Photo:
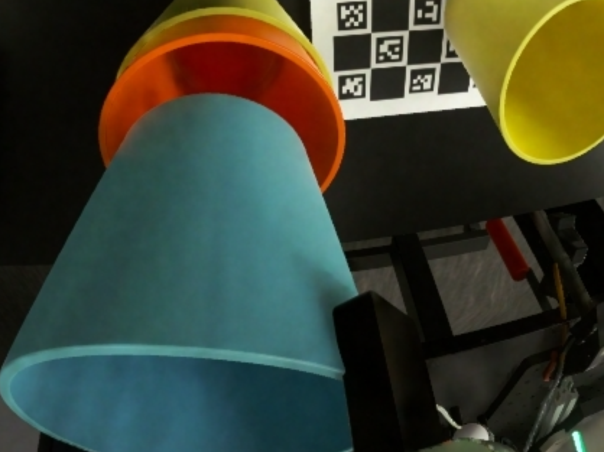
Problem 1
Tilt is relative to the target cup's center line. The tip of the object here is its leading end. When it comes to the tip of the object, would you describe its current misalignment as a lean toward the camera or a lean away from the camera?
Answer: Toward
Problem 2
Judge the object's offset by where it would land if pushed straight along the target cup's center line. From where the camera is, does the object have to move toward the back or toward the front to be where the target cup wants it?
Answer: front
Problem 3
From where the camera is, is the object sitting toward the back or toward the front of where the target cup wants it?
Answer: back
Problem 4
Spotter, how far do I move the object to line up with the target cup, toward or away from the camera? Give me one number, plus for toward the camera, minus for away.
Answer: +3.9 mm
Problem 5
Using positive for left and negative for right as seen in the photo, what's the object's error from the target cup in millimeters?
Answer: +2.3 mm
